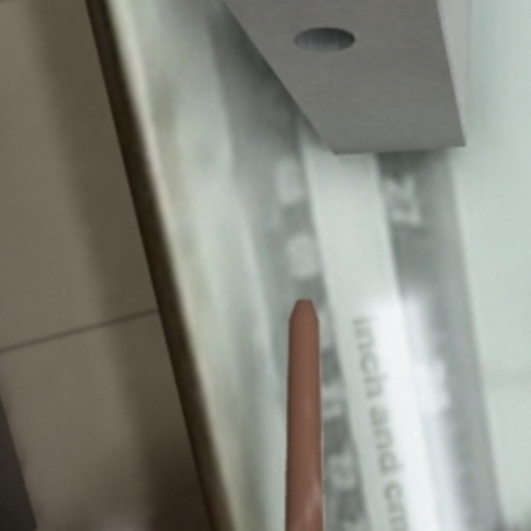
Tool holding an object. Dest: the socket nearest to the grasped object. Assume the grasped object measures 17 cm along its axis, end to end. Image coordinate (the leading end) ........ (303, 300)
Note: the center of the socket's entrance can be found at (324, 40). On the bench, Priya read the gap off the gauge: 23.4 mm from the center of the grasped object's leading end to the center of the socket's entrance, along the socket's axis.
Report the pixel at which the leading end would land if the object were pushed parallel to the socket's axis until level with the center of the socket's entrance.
(303, 47)
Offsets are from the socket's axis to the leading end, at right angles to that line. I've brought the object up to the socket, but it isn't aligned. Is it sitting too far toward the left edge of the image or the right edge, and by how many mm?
The left edge, 2.1 mm
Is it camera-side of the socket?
No.
